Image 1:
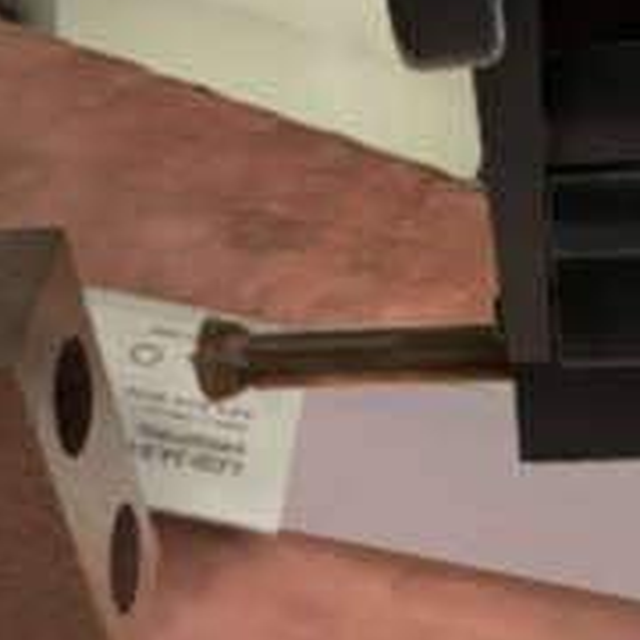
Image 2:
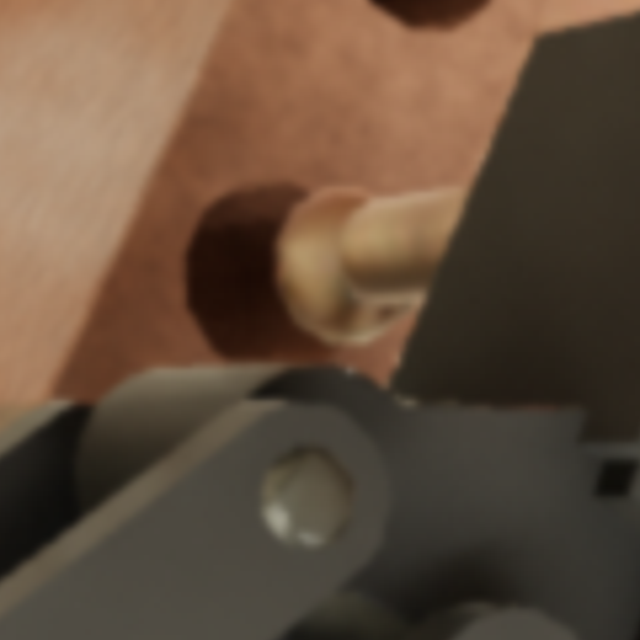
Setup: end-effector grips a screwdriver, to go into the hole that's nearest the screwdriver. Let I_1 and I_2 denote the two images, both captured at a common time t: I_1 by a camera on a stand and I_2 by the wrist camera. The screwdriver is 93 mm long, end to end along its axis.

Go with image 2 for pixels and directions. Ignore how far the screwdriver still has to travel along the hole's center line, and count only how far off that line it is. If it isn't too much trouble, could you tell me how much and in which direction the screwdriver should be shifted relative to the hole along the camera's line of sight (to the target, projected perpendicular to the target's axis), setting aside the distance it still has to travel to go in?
3 mm away from the camera
